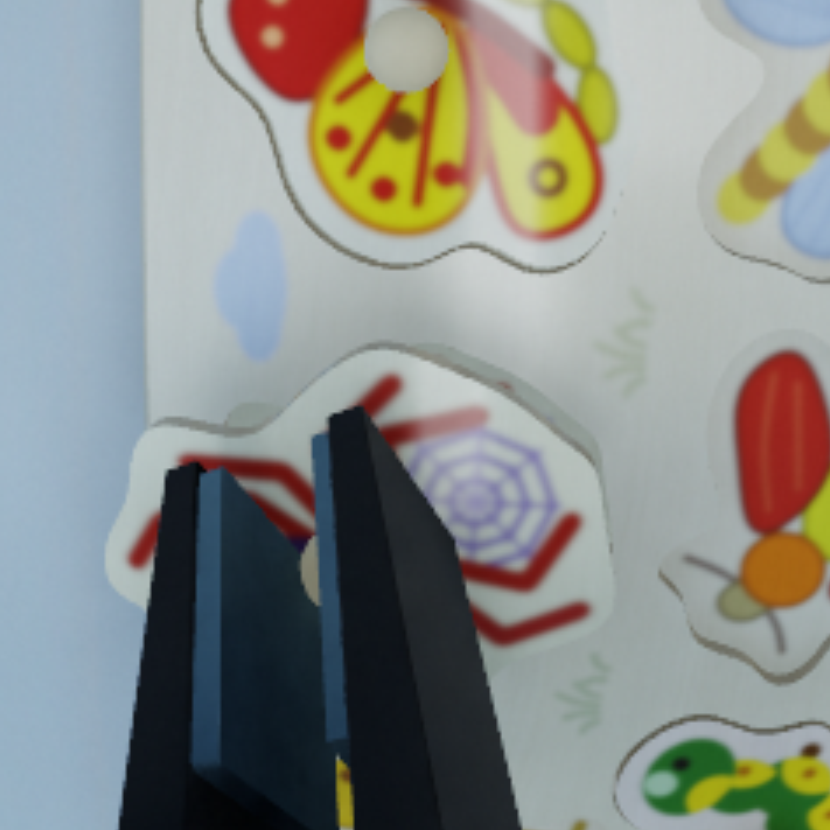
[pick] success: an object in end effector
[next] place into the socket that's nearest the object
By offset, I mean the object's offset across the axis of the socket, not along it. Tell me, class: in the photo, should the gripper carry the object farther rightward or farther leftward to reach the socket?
It should carry it farther rightward.

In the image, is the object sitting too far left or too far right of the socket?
Left

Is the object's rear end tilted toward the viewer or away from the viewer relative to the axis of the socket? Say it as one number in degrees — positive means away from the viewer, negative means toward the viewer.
-1

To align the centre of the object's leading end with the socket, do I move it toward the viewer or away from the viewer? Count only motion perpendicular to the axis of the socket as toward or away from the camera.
Away

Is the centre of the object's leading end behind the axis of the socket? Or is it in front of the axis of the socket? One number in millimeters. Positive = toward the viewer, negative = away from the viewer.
11
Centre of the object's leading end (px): (356, 563)
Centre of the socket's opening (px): (400, 523)
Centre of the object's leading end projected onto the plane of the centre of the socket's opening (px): (392, 456)
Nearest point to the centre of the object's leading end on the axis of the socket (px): (366, 638)
